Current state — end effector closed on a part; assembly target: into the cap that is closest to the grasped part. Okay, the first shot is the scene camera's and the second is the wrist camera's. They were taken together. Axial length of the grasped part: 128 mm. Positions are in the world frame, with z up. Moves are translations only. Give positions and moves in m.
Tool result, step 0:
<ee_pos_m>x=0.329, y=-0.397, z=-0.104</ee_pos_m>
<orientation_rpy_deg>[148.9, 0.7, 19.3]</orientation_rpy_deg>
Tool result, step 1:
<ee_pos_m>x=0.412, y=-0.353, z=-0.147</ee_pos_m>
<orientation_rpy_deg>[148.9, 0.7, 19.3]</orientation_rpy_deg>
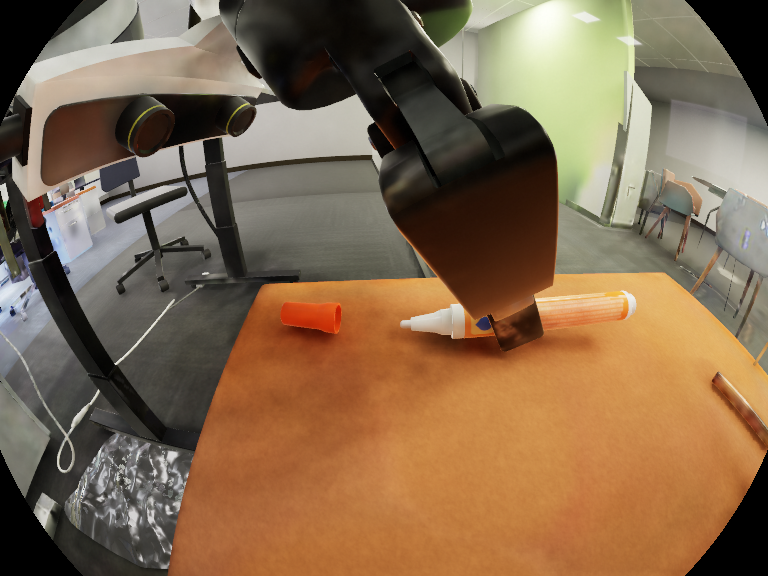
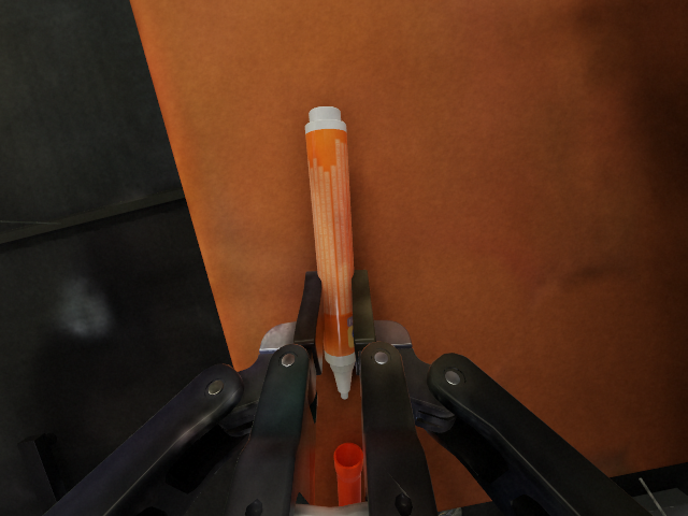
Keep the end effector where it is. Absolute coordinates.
x=0.412, y=-0.353, z=-0.147
